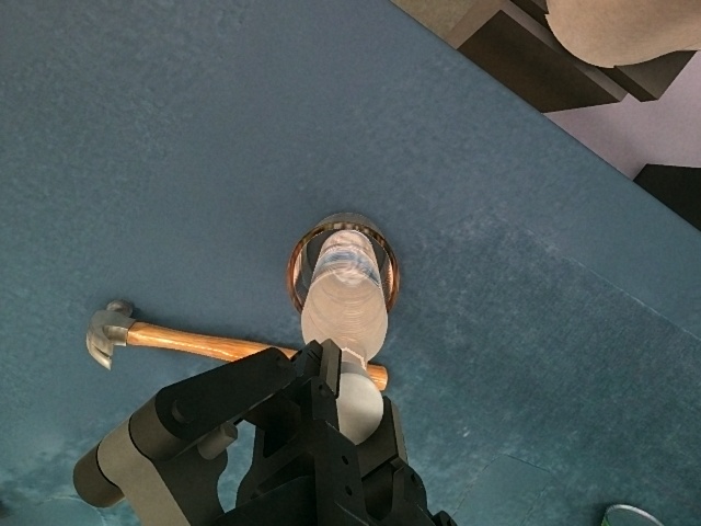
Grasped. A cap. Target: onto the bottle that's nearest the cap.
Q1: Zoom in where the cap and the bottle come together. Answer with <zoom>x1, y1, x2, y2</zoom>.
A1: <zoom>230, 290, 420, 480</zoom>
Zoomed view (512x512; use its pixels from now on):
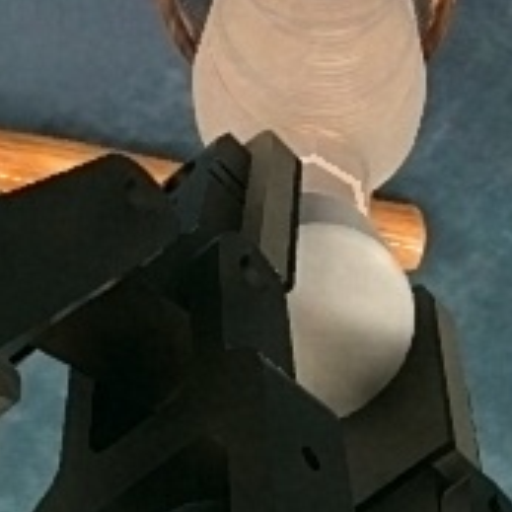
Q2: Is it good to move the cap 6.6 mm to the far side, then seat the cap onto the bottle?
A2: Not yet. Tilt the cap's tail end 11° left and 8° to the far side, pivoting on its leading end. Then make that move, and slide it straight on.
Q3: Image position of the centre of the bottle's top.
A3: (302, 216)
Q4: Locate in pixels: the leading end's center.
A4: (296, 287)
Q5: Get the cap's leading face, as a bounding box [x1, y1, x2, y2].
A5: [198, 192, 392, 381]
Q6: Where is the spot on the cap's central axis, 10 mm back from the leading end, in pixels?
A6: (308, 316)
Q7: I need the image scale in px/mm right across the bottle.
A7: 5.5
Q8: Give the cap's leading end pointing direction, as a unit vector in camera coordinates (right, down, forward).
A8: [-0.19, -0.13, 0.97]
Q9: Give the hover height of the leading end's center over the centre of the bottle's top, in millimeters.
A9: 34.5 mm
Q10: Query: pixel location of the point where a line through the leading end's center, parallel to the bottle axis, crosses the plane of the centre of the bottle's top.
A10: (303, 183)
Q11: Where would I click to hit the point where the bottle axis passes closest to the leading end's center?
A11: (296, 325)
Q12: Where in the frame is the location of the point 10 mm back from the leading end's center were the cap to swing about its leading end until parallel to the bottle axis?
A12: (294, 324)
